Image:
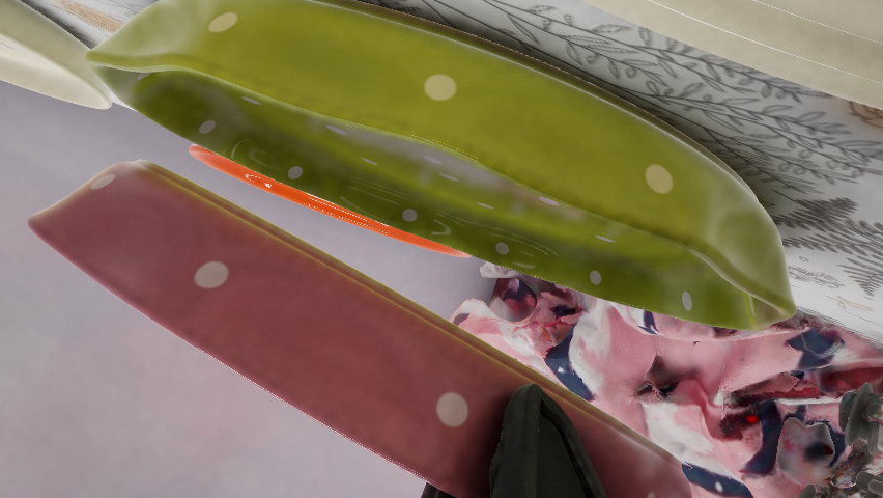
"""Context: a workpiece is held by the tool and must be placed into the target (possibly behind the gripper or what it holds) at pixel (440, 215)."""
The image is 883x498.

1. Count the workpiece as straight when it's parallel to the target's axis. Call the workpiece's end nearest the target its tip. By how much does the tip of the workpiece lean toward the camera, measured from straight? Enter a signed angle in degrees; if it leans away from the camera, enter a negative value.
-3°
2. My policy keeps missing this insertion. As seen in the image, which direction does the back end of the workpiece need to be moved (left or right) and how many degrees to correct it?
Right, 9 degrees
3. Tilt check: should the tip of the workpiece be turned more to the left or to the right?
left
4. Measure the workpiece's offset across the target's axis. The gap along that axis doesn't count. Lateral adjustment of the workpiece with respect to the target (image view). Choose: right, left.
Left
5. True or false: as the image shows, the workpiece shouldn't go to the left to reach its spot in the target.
False
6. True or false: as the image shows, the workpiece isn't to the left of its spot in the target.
True
